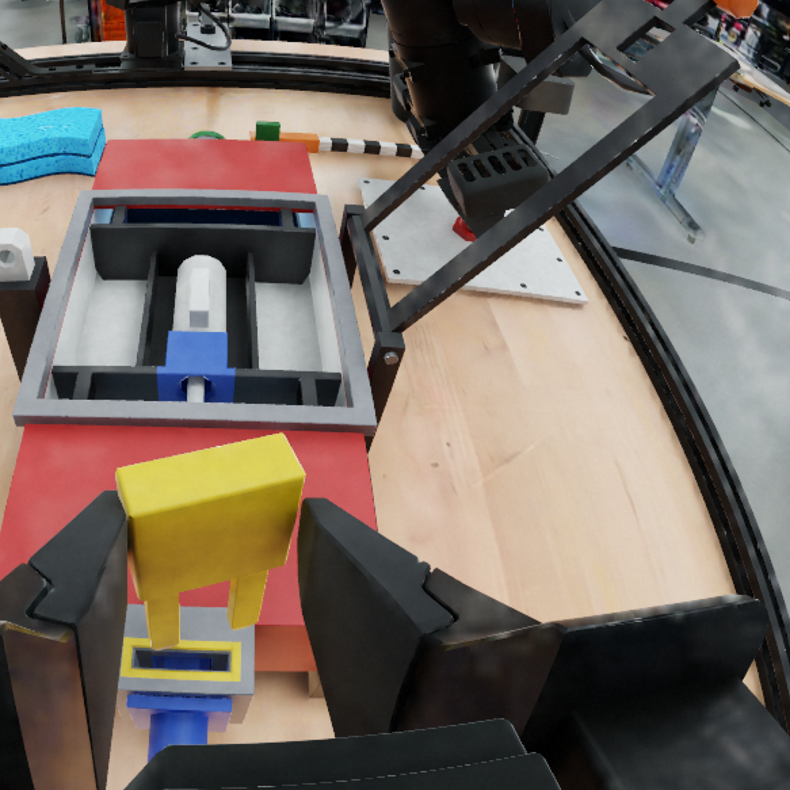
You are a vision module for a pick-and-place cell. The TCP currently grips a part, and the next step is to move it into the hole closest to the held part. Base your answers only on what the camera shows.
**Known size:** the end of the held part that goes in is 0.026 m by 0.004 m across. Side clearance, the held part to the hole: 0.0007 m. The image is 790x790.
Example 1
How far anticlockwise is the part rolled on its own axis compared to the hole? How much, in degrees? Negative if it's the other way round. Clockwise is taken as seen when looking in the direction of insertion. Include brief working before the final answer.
Across its leading end, its midline runs from (154, 648) to (251, 623)
Matched to the hole, that would run from (152, 633) to (254, 637)
So it's rolled about 19° anticlockwise
So: 19
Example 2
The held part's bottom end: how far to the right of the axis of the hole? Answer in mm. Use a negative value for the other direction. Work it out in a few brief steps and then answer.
Leading end at (203, 636), hole at (181, 659)
Gap along the axis ≈ 30.0 mm
Pushed straight in, it lands at (202, 669)
Its miss has a component of 20.7 px to the right
Scale that way ≈ 3.51 px/mm
Offset = 20.7 / 3.51 = 5.9 mm
So: 5.9
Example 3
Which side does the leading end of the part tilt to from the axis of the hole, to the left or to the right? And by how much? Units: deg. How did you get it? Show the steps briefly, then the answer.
Leading end at (203, 636)
50 mm back along its center line: (209, 511)
If it were straight, that would be at (207, 541)
The difference has a component of 3.4 px to the right
At about 5.8 px/mm, that's 3.4 / 5.8 = 0.6 mm
Its back end leans asin(0.6 / 50) = 1° that way, so its leading end points to the left
So: left, 1°
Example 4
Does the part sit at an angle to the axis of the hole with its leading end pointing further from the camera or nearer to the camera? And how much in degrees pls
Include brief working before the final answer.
Leading end at (203, 636)
50 mm back along its center line: (209, 511)
If it were straight, that would be at (207, 541)
The difference has a component of 31.4 px further from the camera
At about 5.08 px/mm, that's 31.4 / 5.08 = 6.2 mm
Its back end leans asin(6.2 / 50) = 7° that way, so its leading end points nearer to the camera
So: nearer, 7°
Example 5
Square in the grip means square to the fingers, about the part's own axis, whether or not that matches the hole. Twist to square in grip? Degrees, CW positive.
+15°
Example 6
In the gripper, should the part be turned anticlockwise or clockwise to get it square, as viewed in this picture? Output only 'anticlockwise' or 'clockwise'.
clockwise
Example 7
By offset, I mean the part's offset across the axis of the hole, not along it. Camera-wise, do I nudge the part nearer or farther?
farther
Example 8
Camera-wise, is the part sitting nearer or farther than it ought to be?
nearer
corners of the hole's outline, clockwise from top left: (132, 646), (231, 650), (231, 672), (131, 668)
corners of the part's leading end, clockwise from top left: (152, 644), (249, 618), (253, 627), (155, 653)
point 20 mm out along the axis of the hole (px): (179, 637)
